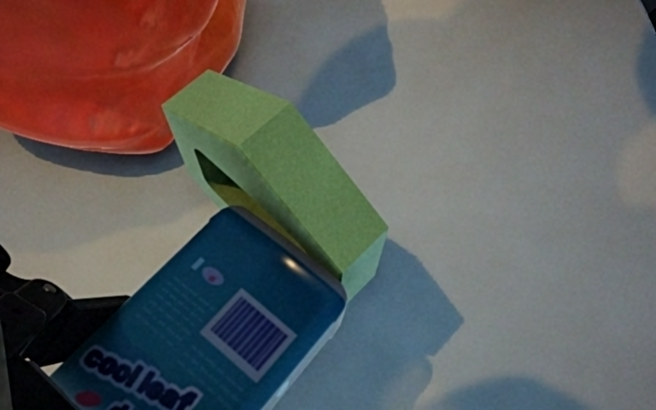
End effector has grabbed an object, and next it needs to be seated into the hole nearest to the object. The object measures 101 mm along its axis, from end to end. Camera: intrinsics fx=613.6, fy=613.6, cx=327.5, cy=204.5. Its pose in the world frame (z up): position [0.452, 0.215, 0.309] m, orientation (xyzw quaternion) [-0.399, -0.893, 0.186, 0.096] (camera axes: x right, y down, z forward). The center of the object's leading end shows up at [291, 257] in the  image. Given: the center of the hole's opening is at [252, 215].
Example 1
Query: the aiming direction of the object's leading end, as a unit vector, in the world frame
[-1.00, -0.05, -0.07]
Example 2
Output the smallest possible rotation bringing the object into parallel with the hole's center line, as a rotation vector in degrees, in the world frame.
[0, 4, -5]
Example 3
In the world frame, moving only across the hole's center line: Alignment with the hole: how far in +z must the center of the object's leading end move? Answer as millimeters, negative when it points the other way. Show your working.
Move down in the image ≈ -22.2 mm, along [0.04, 0.95, -0.31]
Move away from the camera ≈ 18.3 mm, along [-0.01, -0.31, -0.95]
z: -22.2 × -0.31 + 18.3 × -0.95 = -10.5 mm
So: -10.5
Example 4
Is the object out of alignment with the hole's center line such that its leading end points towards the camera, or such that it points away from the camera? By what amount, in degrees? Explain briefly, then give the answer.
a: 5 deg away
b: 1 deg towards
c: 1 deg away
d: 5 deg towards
If it were straight, the object would be seen about 78° from end-on
It's seen about 73° from end-on
Its tail end leans 78 - 73 = 5° towards the camera, so its leading end points away from the camera
So: a
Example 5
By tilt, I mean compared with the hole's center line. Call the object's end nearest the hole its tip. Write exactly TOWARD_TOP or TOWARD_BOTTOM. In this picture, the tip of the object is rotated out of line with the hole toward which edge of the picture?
TOWARD_TOP
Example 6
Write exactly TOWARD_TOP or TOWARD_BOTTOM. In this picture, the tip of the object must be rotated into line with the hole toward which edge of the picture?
TOWARD_BOTTOM
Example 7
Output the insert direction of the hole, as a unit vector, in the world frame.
[-1.00, 0.05, 0.00]
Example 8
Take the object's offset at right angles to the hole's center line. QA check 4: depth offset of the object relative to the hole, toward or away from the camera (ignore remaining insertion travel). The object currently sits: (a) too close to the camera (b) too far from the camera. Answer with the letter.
a
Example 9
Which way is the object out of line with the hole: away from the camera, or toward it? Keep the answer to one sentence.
It is out of line toward the camera.
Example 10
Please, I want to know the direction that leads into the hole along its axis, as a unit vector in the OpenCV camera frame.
[0.70, -0.65, 0.31]
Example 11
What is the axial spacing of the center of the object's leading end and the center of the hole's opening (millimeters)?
3.7
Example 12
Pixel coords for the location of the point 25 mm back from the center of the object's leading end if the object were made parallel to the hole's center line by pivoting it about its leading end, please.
[242, 303]
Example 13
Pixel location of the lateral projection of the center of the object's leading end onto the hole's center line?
[245, 221]
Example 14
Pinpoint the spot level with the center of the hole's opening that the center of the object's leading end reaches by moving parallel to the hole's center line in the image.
[298, 250]
